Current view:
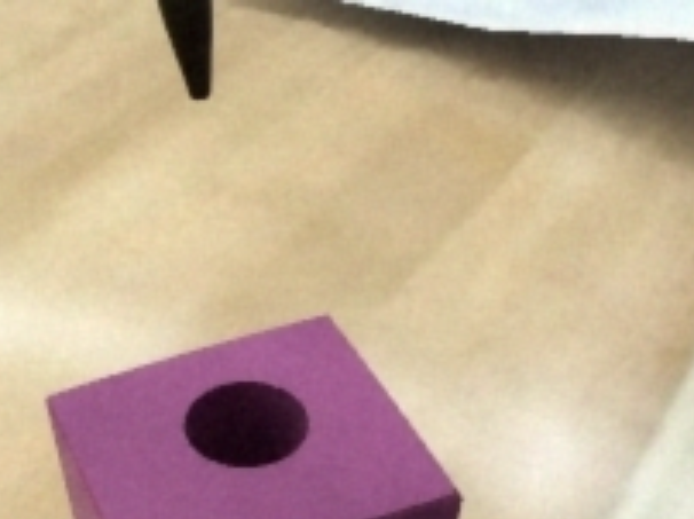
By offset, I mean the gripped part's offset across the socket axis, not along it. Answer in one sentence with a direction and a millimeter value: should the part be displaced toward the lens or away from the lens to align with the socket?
It should be displaced 10.6 mm toward the lens.

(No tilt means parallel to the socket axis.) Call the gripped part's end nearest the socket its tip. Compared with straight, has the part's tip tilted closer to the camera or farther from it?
Farther from the camera.

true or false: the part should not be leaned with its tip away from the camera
true

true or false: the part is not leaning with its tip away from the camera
false

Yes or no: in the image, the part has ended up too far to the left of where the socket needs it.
Yes
